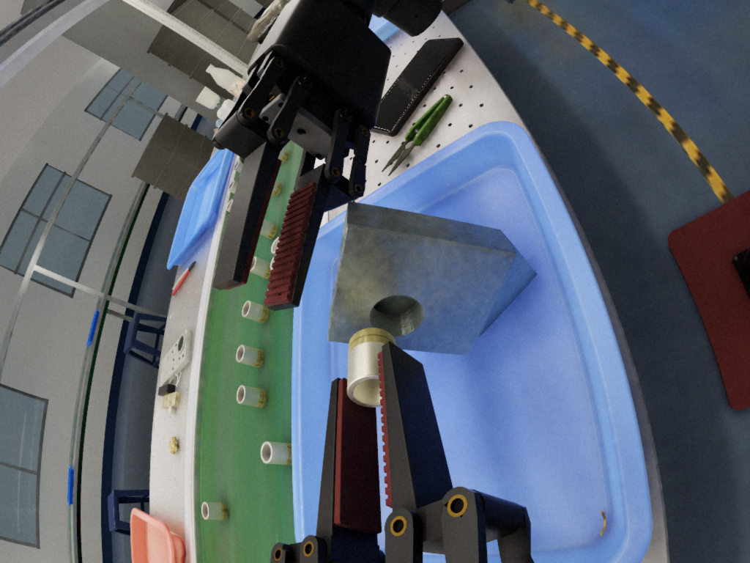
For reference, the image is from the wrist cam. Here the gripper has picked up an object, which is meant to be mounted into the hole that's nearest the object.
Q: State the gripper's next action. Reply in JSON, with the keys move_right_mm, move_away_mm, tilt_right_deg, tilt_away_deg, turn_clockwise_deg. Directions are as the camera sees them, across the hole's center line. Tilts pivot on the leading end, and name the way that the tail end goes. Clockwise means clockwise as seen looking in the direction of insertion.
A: {"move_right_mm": 13.6, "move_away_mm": -5.4, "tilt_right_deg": 1, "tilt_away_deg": 1, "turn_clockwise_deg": 0}

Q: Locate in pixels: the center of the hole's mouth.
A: (396, 316)

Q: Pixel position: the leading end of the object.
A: (372, 345)

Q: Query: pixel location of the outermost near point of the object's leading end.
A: (370, 327)

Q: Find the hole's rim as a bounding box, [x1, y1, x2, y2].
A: [369, 295, 423, 336]

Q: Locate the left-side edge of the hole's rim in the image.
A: (369, 319)

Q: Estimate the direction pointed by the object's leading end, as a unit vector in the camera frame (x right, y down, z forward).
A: [-0.03, -0.56, 0.83]

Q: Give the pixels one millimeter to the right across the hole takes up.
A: 1.9

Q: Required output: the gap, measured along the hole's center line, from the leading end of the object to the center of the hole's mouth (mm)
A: 13

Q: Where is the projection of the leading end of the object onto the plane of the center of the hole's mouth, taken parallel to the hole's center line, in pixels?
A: (371, 326)

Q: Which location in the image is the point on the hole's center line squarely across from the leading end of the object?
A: (399, 334)
